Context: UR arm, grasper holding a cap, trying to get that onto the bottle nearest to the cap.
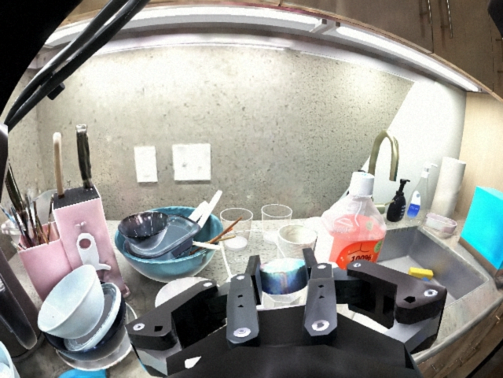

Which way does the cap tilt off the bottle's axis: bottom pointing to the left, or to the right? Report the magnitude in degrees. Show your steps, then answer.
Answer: Bottom at x=284, y=285
10 mm back along its center line: x=282, y=272
If it were straight, that would be at x=286, y=274
The difference has a component of 3.6 px to the left
At about 1.45 px/mm, that's 3.6 / 1.45 = 2.5 mm
Its rear end leans asin(2.5 / 10) = 14° that way, so its bottom points to the right
Answer: 14° right
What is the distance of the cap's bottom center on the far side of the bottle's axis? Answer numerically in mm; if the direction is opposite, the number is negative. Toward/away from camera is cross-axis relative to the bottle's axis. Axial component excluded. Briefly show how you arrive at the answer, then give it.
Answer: Bottom at x=284, y=285, bottle at x=282, y=290
Gap along the axis ≈ 8.2 mm
Pushed straight on, it lands at x=282, y=293
Its miss has a component of 3.1 px nearer to the camera
Scale that way ≈ 0.93 px/mm
Offset = 3.1 / 0.93 = 3.3 mm
Answer: -3.3
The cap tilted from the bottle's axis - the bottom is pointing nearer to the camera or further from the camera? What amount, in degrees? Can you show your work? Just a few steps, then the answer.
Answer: If it were straight, the cap would be seen about 48° from end-on
It's seen about 68° from end-on
Its rear end leans 68 - 48 = 20° further from the camera, so its bottom points nearer to the camera
Answer: 20° nearer
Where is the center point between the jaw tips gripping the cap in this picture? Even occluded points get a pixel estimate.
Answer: x=282, y=264
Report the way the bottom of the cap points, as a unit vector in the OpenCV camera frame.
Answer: [0.14, 0.99, -0.04]
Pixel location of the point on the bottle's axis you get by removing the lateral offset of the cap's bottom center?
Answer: x=283, y=282
